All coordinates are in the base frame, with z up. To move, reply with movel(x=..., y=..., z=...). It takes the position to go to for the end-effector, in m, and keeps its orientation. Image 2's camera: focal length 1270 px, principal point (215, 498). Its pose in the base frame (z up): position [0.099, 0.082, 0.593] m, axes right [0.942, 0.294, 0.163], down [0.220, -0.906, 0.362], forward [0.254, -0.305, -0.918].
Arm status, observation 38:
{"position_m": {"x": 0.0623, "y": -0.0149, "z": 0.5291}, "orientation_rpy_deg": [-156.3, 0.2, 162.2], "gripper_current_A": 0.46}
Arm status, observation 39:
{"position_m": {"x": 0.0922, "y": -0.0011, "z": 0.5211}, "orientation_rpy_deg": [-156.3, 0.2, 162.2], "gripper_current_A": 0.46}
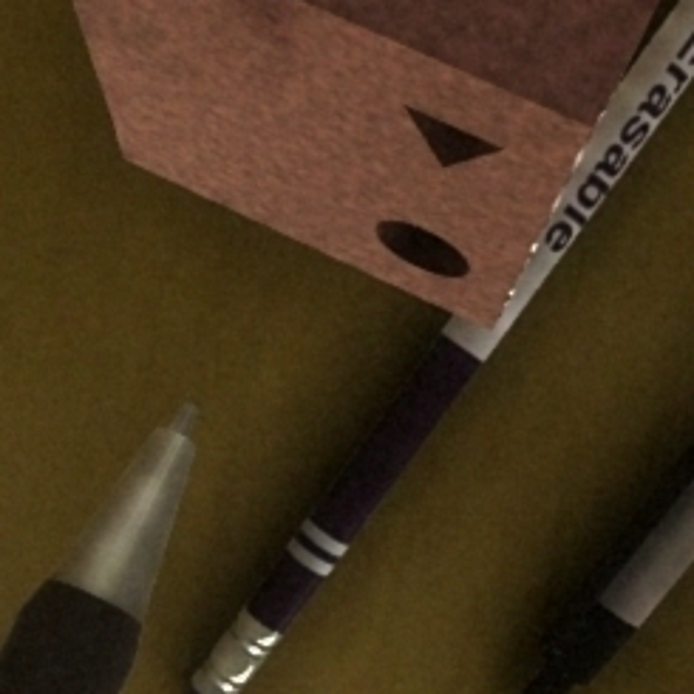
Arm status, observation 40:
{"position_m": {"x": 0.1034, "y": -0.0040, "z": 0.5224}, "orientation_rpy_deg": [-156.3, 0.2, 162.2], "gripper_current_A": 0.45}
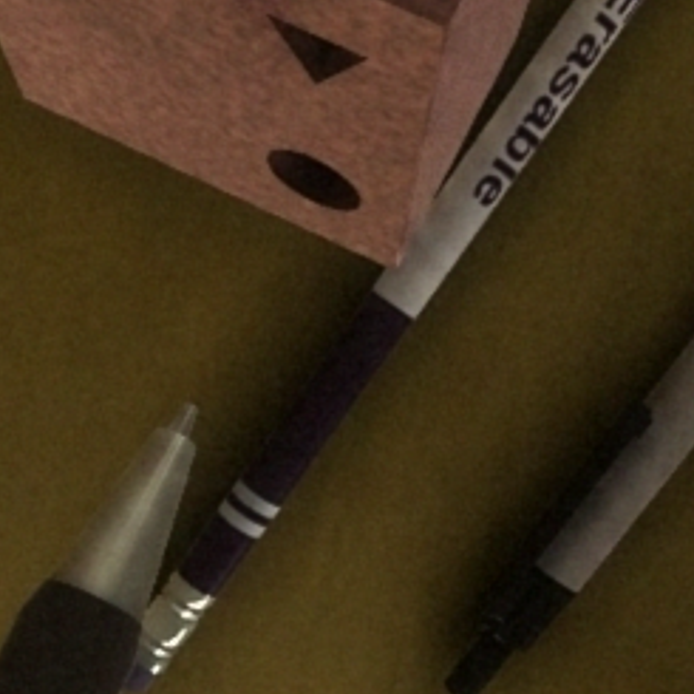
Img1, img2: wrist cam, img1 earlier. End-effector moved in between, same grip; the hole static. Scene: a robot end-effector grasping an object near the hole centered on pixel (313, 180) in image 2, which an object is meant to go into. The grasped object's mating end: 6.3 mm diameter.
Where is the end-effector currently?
{"x": 0.1034, "y": -0.0040, "z": 0.5224}
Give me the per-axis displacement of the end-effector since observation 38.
{"x": 0.0411, "y": 0.0109, "z": -0.0067}
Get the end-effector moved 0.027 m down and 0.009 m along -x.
movel(x=0.0944, y=-0.0040, z=0.4954)
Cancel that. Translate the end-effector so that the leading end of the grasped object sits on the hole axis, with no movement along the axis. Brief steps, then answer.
Now at {"x": 0.1034, "y": -0.0040, "z": 0.5224}
Move by {"x": 0.0006, "y": -0.0011, "z": -0.0024}
x: 0.1034 + 0.0006 = 0.1040
y: -0.0040 - 0.0011 = -0.0051
z: 0.5224 - 0.0024 = 0.5200
Answer: movel(x=0.1040, y=-0.0051, z=0.5200)
